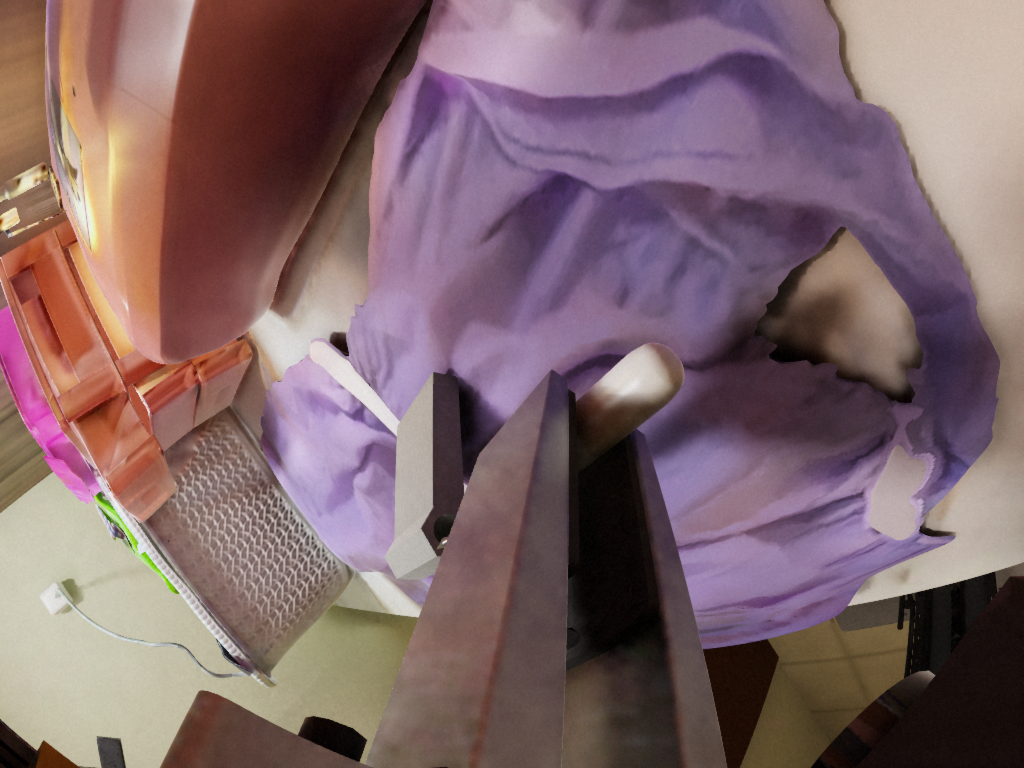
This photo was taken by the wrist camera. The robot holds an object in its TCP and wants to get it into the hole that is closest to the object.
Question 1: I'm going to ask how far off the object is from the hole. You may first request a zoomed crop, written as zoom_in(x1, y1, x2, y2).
zoom_in(360, 490, 500, 630)
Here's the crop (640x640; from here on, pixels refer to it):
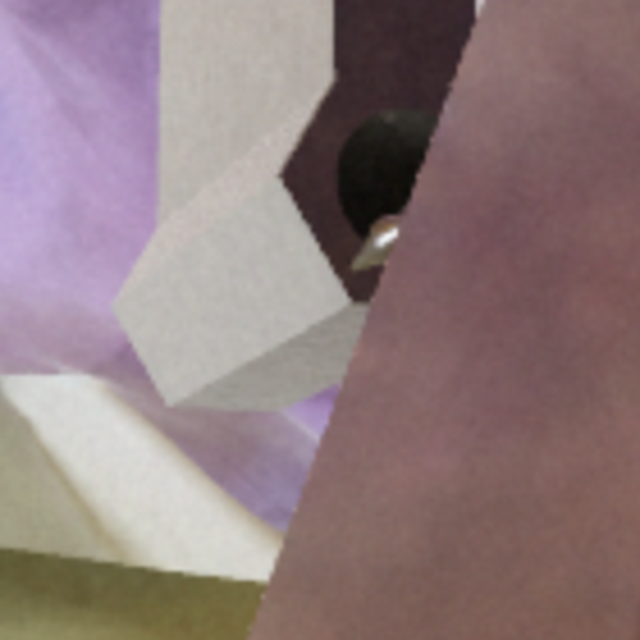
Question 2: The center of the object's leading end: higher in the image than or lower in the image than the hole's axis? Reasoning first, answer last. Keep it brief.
Leading end at [352, 268], hole at [413, 186]
Gap along the axis ≈ 2.8 mm
Pushed straight in, it lands at [337, 277]
Its miss has a component of 102.5 px down in the image
Scale that way ≈ 14.96 px/mm
Offset = 102.5 / 14.96 = 6.9 mm
=> Lower
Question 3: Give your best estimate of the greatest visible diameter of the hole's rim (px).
164
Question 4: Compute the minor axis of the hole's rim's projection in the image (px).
146
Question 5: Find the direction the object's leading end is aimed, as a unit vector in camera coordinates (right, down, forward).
[-0.53, 0.57, 0.62]
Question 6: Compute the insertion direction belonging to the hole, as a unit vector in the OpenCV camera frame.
[-0.46, 0.49, 0.74]
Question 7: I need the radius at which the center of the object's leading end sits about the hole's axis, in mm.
8.3
